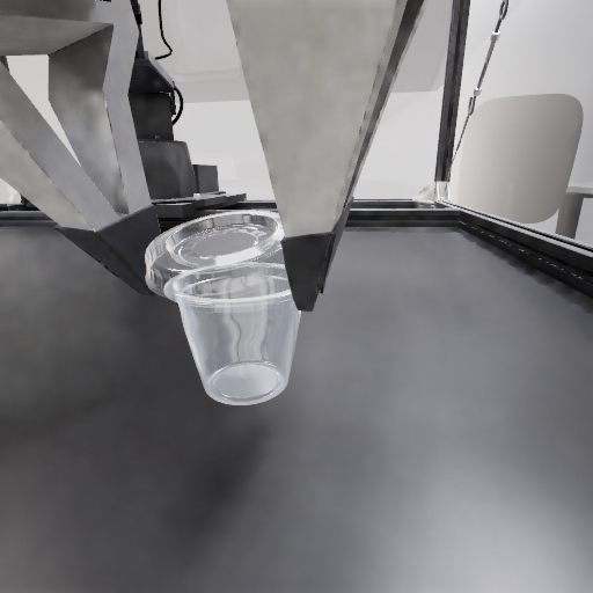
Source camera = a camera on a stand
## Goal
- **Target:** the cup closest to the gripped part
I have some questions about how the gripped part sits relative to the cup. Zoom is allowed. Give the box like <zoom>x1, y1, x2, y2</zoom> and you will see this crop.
<zoom>50, 130, 370, 450</zoom>
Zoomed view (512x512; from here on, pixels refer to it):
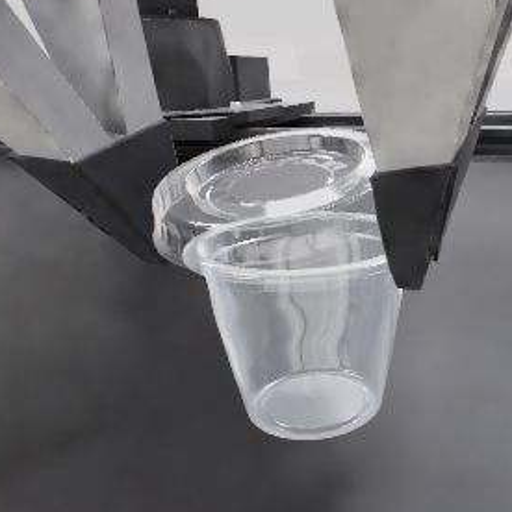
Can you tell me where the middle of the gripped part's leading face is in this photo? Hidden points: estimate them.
(285, 205)
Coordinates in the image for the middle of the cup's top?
(304, 236)
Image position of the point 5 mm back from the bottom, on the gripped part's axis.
(279, 180)
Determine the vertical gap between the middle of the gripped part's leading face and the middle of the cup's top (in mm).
5.9 mm
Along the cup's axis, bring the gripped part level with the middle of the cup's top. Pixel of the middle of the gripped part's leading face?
(287, 236)
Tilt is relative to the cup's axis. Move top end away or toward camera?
away
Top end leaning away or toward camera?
toward
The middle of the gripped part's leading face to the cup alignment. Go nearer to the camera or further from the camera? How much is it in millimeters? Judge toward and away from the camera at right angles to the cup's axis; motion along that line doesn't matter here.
Nearer, 1.4 mm
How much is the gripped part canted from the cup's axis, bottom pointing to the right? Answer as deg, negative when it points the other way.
7
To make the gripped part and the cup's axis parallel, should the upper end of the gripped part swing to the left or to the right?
Right
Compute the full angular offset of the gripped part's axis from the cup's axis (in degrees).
14°
